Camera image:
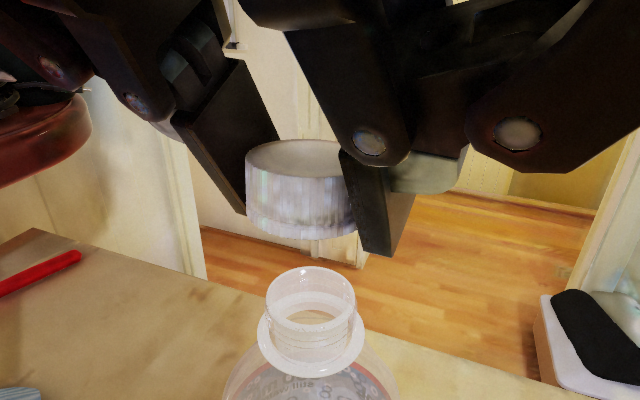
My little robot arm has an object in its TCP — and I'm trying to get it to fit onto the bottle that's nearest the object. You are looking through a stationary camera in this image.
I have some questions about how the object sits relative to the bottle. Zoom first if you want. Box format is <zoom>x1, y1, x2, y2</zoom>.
<zoom>170, 70, 460, 360</zoom>
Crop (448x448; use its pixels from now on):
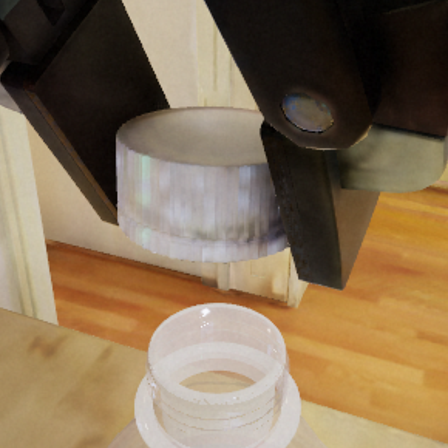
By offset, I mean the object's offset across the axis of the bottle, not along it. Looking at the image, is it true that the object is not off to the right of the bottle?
Yes
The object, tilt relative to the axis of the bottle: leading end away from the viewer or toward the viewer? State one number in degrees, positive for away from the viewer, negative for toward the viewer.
-5
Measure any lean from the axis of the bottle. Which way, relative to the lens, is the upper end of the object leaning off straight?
Away from the lens
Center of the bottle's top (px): (217, 346)
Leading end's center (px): (213, 217)
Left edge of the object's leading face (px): (118, 215)
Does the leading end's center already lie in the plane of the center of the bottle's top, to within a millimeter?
No
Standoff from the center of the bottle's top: 26.9 mm
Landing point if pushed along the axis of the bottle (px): (213, 343)
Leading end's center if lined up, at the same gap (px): (217, 220)
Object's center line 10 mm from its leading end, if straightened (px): (213, 161)
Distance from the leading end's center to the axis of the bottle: 1.1 mm
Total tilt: 5°
